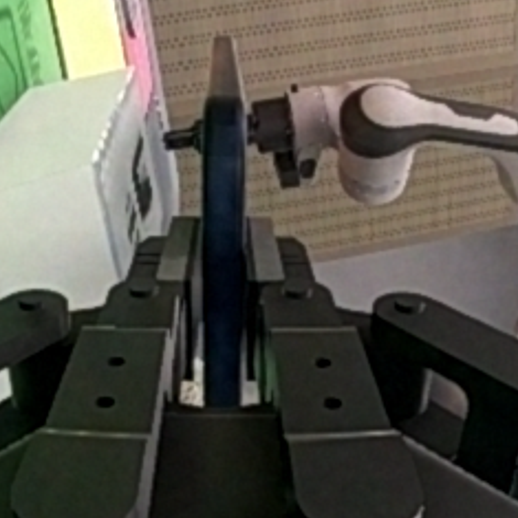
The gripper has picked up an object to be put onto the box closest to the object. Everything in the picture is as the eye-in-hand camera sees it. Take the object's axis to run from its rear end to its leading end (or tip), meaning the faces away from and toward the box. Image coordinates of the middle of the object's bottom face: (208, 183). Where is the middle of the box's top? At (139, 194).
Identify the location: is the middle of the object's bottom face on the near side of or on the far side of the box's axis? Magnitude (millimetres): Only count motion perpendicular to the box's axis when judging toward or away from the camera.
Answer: Unclear from this view: somewhere between 3 mm to the near side and 21 mm to the far side. I'd look again from closer, or from another side.
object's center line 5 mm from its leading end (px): (224, 183)

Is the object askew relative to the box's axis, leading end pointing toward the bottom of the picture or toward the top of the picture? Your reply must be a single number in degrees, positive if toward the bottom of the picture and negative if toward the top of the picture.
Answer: -10
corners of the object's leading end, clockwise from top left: (213, 32), (212, 213), (202, 459), (200, 110)

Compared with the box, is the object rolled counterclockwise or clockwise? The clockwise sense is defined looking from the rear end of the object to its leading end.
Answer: clockwise
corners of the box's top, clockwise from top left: (135, 63), (163, 213), (150, 397), (93, 158)
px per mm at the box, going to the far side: 0.4
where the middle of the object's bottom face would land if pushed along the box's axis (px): (141, 194)
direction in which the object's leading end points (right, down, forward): [-1.00, -0.01, -0.02]
